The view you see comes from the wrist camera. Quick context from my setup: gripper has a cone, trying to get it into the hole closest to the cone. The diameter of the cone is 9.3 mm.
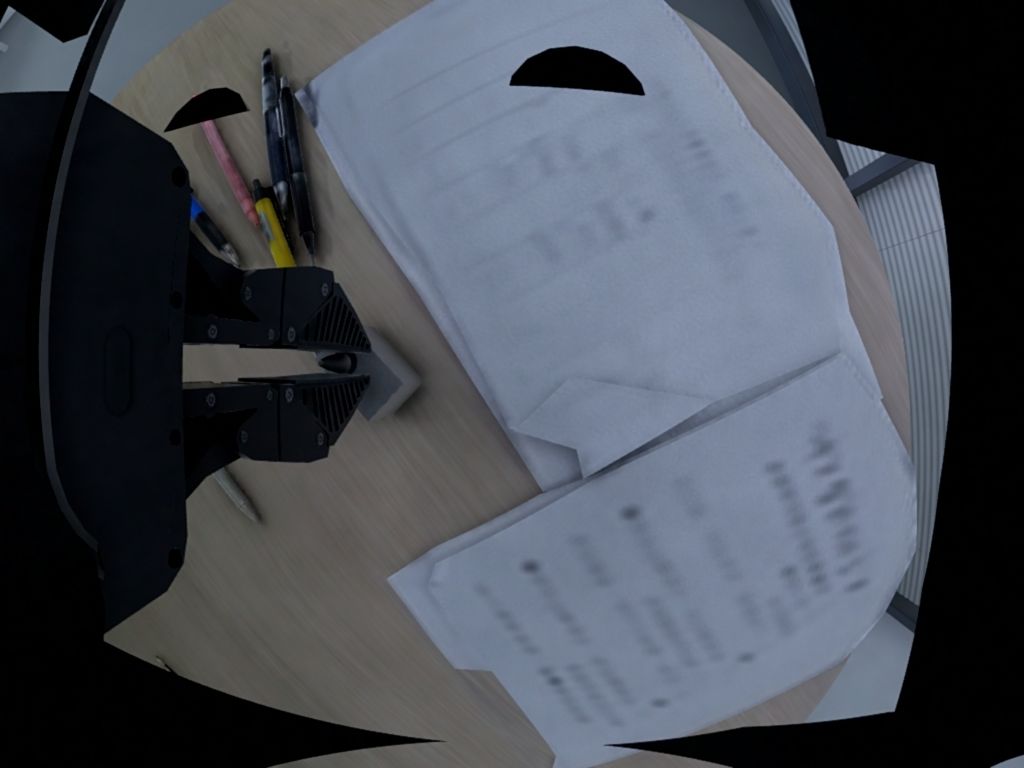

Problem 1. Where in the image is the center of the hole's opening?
(344, 362)
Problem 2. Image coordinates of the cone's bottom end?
(342, 363)
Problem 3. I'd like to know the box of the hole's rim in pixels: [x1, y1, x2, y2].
[332, 348, 357, 376]
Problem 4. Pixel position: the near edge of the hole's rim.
(357, 362)
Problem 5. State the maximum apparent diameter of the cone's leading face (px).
20
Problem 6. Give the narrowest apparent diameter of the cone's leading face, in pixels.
17
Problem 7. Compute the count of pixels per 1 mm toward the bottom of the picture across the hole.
2.0
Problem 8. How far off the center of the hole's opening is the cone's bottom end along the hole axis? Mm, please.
16 mm
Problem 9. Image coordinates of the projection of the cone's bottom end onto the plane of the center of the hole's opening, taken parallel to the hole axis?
(356, 363)
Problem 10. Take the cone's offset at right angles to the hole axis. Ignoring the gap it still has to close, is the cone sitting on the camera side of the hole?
Yes
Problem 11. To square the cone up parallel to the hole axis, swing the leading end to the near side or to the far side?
far side
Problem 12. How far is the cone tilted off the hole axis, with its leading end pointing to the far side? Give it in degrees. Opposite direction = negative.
-3
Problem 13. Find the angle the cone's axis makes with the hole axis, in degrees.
3
